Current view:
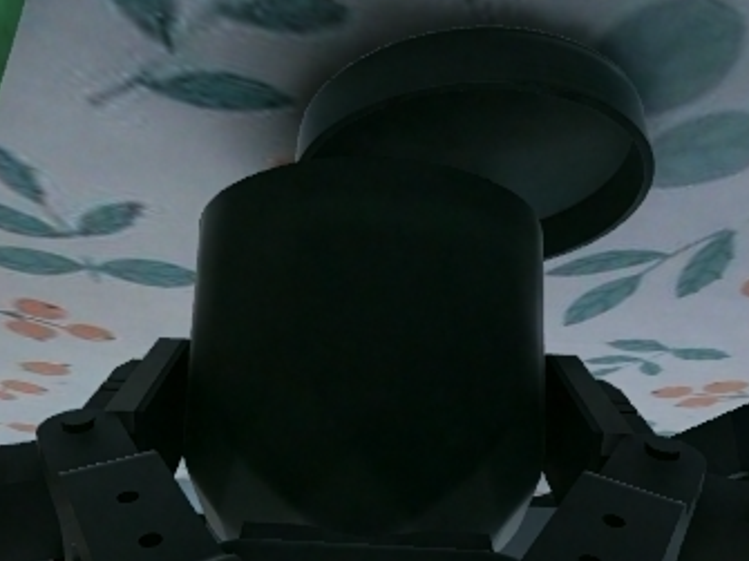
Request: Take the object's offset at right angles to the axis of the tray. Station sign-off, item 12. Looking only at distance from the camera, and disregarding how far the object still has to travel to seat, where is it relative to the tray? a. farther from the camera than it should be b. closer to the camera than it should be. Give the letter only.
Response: b
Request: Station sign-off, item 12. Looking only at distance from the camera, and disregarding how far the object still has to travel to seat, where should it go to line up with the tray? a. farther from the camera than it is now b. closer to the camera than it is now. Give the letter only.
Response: a
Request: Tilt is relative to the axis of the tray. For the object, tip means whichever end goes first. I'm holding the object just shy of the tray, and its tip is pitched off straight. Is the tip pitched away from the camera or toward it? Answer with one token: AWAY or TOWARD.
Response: TOWARD
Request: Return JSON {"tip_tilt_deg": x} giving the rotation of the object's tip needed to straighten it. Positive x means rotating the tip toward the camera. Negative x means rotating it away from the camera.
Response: {"tip_tilt_deg": -2}
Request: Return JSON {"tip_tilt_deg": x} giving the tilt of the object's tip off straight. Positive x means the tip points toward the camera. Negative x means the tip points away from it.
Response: {"tip_tilt_deg": 2}
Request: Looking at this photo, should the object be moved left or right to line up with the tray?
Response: It should be moved right.
